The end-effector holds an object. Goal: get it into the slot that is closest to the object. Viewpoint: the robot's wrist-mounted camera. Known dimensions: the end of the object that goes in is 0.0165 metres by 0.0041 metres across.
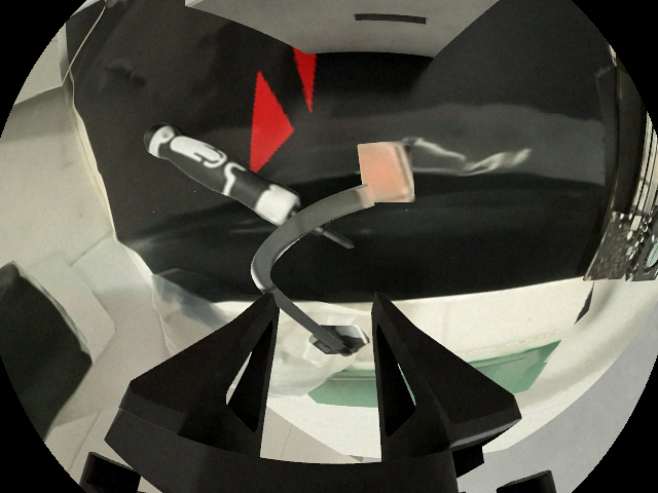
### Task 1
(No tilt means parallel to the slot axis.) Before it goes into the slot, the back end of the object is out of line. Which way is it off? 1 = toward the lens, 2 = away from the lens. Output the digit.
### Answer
2
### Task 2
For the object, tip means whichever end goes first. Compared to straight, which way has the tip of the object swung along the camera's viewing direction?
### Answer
Toward the camera
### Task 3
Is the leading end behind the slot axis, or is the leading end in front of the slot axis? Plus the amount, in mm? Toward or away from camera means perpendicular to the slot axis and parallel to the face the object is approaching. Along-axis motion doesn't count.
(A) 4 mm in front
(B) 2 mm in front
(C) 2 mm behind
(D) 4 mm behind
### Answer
D
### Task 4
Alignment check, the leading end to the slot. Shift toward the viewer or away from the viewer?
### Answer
toward
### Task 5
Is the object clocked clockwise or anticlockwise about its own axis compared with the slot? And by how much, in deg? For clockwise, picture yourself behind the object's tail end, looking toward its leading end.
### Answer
clockwise, 12°
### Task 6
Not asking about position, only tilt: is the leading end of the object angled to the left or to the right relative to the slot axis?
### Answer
right
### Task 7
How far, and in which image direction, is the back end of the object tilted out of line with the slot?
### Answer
2° to the left
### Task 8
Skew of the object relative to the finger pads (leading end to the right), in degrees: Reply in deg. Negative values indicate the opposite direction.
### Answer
-2
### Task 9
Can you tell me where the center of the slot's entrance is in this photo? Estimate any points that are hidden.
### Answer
(390, 17)
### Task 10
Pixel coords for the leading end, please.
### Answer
(388, 141)
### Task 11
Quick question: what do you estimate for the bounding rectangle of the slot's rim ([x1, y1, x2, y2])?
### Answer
[352, 13, 429, 24]
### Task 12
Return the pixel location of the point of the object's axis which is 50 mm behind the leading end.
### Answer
(372, 268)
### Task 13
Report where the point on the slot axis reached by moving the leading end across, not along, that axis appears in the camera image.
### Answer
(389, 143)
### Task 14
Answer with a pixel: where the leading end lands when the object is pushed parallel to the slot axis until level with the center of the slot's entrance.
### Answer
(389, 22)
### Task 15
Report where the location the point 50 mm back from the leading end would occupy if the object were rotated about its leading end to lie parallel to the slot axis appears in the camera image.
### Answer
(374, 280)
